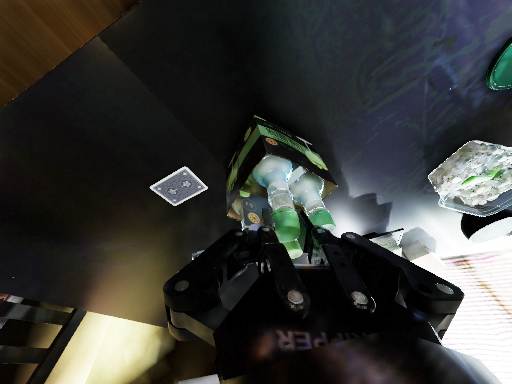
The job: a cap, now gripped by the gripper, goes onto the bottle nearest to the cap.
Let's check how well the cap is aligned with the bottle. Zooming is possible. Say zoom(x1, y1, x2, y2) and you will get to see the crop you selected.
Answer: zoom(240, 150, 340, 250)
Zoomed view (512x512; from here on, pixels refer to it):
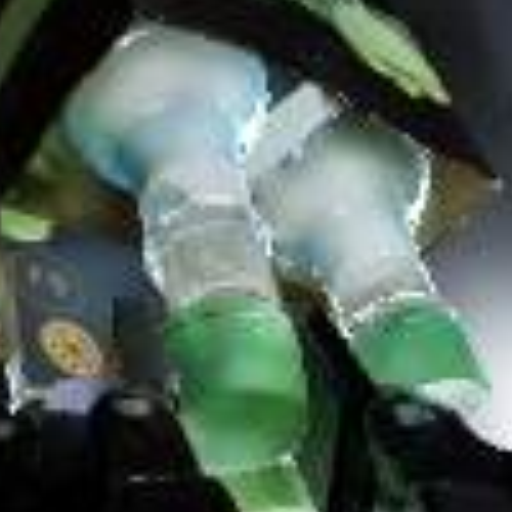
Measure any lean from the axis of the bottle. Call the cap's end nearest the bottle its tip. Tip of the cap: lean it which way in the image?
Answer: Left
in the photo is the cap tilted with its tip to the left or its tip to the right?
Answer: right
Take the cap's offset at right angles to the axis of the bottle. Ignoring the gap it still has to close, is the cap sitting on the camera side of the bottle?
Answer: Yes
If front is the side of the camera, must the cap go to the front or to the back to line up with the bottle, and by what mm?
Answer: To the back, 6.2 mm.
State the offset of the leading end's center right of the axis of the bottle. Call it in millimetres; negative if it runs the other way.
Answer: -2.0
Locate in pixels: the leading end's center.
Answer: (221, 342)
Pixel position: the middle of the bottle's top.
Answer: (226, 316)
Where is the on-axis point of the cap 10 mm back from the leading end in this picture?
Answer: (228, 389)
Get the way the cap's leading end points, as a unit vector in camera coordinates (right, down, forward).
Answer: [0.00, -0.70, 0.72]
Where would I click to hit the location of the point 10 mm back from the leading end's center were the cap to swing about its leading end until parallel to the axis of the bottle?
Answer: (234, 388)
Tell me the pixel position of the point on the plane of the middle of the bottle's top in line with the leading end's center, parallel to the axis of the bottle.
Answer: (209, 298)
